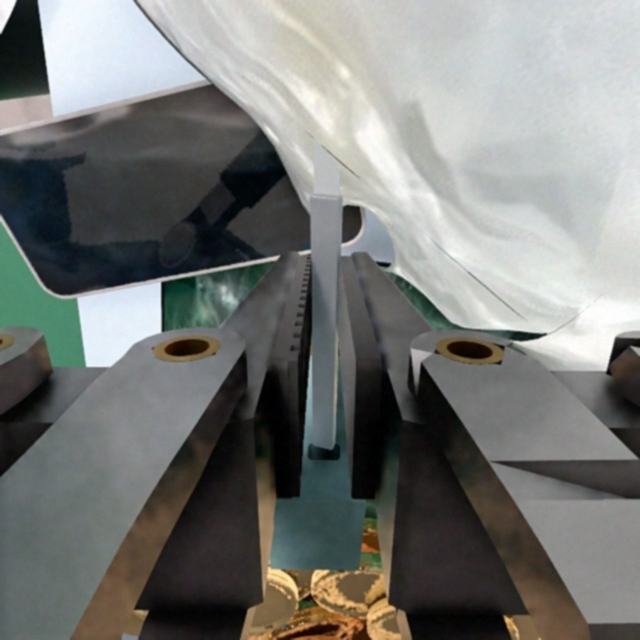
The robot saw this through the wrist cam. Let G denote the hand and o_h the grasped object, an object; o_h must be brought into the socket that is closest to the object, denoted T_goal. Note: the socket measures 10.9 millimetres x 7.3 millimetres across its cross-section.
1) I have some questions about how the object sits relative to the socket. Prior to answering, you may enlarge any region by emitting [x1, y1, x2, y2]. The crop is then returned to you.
[250, 370, 370, 490]
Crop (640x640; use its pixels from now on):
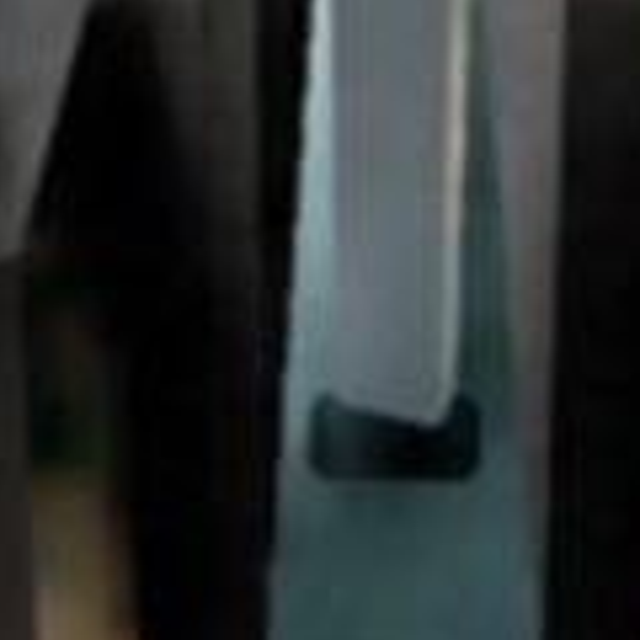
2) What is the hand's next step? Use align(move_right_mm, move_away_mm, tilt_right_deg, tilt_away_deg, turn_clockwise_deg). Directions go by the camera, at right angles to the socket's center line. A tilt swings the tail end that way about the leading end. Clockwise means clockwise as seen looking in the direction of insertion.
align(0.1, 0.1, 0, 1, -17)
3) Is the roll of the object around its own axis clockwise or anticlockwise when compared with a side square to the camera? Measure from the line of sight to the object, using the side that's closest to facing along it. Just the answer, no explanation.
Clockwise
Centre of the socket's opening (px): (394, 434)
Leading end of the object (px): (393, 399)
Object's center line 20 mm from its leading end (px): (396, 160)
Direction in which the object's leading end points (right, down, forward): [0.00, 0.84, 0.54]
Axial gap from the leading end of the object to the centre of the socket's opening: 3.3 mm
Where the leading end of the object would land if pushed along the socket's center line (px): (393, 435)
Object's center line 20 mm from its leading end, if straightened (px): (398, 155)
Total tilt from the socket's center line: 1°
